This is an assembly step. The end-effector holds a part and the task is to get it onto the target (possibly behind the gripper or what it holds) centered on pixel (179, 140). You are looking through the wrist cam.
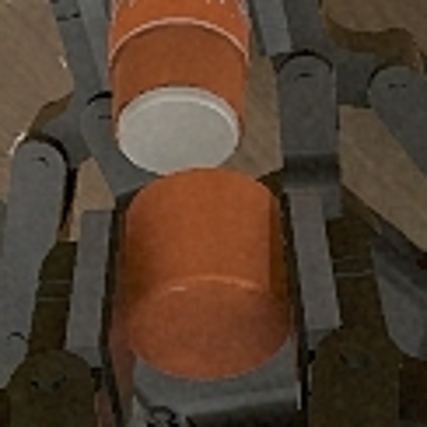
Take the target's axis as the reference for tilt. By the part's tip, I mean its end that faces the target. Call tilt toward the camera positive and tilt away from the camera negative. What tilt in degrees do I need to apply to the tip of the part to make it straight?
+4°

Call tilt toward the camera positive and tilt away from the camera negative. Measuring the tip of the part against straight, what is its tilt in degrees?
-4°

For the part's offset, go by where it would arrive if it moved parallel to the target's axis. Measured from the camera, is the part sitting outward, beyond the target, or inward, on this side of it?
Inward

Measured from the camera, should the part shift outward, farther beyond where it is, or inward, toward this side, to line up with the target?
Outward

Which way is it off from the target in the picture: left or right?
Right

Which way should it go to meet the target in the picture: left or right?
Left

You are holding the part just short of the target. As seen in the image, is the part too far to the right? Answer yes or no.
Yes
